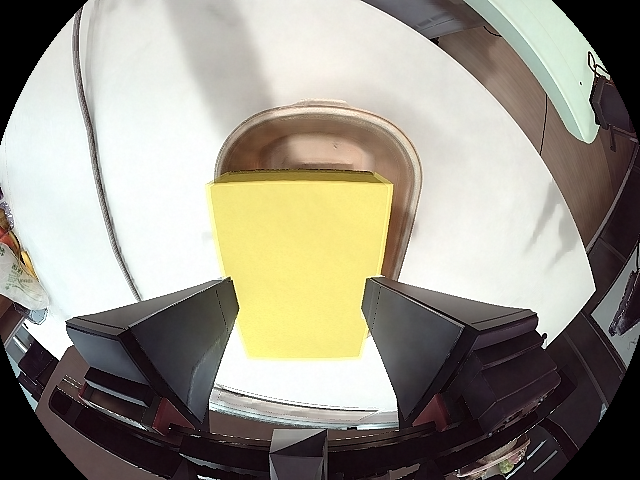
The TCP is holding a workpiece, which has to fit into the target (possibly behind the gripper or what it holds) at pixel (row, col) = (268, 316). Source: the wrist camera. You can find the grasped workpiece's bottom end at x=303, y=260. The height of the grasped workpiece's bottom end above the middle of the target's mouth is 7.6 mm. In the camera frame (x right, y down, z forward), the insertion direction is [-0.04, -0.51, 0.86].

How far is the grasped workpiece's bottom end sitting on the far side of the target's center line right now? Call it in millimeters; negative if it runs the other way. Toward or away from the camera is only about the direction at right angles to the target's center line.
-11.8

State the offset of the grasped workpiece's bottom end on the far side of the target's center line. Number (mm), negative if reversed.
-11.8

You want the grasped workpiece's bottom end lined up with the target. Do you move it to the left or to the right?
Right

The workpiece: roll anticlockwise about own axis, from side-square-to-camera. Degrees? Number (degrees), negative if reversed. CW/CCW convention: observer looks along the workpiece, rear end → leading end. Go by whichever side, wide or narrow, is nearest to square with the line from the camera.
3

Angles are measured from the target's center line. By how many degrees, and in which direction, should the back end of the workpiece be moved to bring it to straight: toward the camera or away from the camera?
4°, away from the camera

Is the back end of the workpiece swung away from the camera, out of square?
No

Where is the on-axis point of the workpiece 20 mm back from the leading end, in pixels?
x=302, y=282

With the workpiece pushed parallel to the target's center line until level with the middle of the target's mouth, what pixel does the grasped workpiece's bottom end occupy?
x=303, y=253
